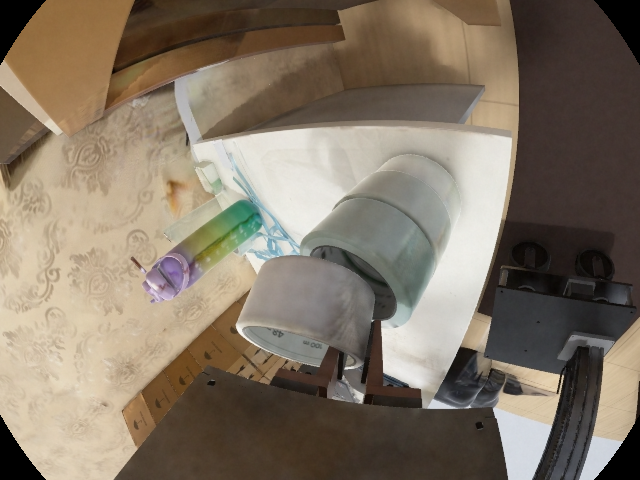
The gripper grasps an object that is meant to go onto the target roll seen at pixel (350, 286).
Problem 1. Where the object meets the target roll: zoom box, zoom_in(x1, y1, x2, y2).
zoom_in(170, 170, 420, 420)
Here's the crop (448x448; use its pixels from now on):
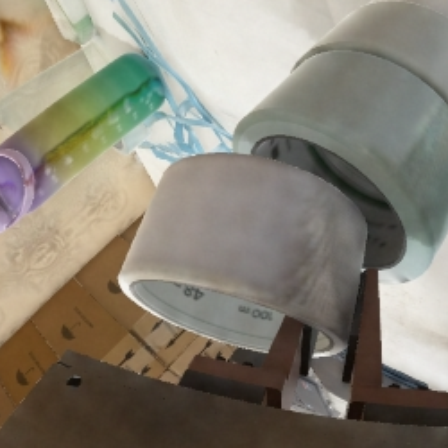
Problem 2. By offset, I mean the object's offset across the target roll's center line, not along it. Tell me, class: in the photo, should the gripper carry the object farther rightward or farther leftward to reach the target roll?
It should carry it farther rightward.
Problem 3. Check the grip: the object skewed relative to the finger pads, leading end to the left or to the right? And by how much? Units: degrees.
2° right
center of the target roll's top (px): [322, 209]
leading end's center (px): [261, 216]
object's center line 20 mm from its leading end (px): [248, 258]
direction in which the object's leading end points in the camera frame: [0.24, -0.75, 0.62]
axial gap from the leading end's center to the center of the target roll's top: 20 mm
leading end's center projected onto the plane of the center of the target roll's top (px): [288, 185]
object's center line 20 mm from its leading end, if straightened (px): [230, 250]
